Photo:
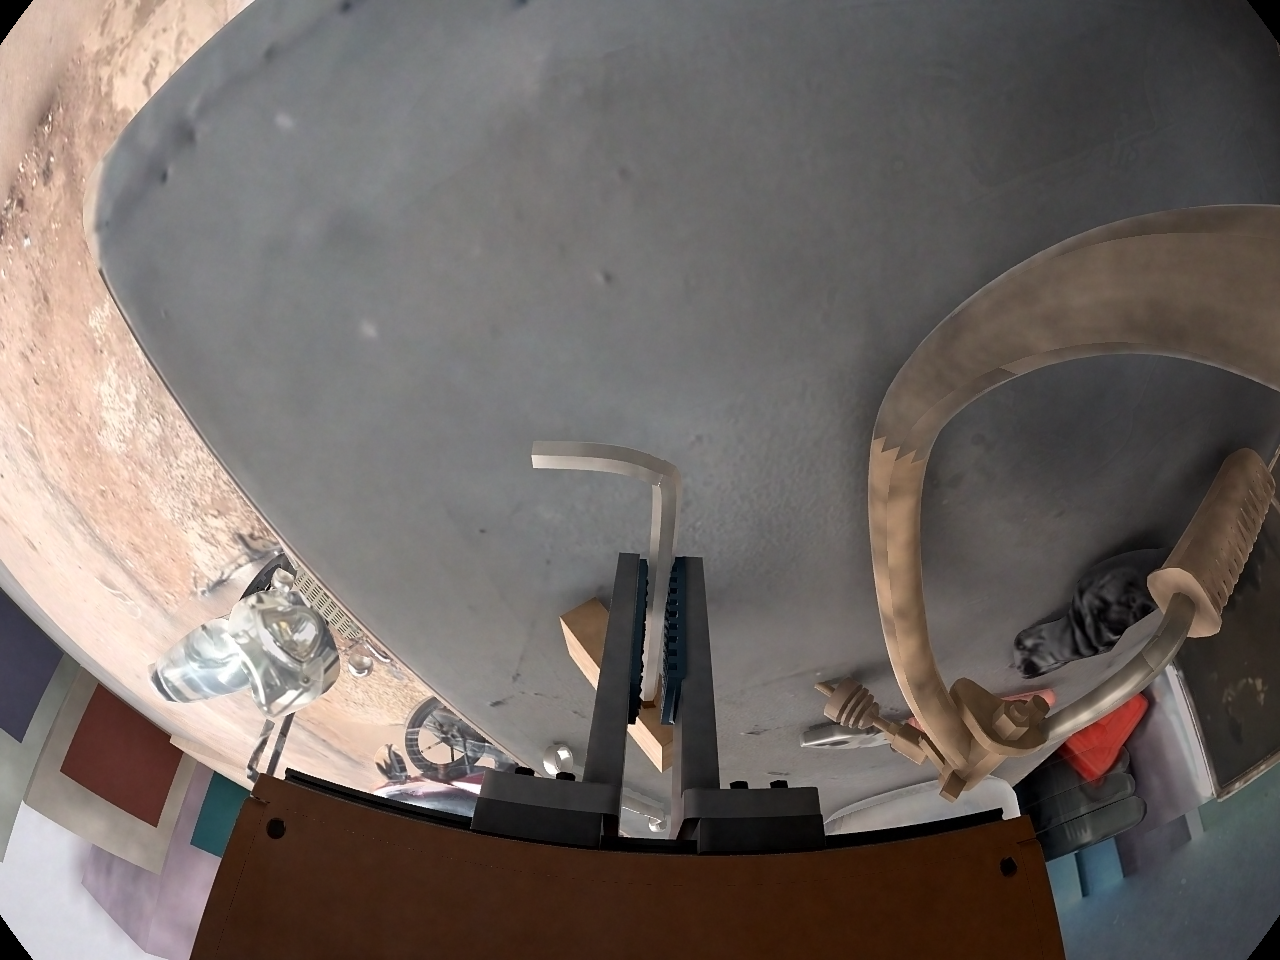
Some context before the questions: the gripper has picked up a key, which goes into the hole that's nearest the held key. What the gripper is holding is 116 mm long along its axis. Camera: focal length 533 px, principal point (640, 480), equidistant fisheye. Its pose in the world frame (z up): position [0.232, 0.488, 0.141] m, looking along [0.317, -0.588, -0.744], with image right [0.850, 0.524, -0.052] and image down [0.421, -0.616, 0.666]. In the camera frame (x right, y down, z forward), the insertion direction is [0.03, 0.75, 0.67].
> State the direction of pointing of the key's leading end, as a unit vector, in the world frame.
[0.50, -0.86, 0.05]
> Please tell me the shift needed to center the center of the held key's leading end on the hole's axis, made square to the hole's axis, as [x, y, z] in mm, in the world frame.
[0.4, 0.3, -0.3]
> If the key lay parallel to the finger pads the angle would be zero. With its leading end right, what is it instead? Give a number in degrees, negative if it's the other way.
+0.4
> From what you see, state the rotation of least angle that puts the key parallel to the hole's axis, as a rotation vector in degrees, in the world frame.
[3, 2, 3]
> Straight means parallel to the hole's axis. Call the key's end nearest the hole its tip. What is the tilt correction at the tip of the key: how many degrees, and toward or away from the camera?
2.8° away from the camera
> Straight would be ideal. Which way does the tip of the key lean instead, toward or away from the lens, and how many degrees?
Toward the lens, 2.8°
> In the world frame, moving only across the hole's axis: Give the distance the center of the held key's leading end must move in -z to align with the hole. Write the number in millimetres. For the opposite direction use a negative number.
+0.3
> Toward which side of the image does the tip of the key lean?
Left
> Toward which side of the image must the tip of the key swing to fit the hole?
Right
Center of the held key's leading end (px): (647, 693)
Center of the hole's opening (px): (648, 699)
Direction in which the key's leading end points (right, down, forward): [-0.03, 0.78, 0.63]
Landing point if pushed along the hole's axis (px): (647, 699)
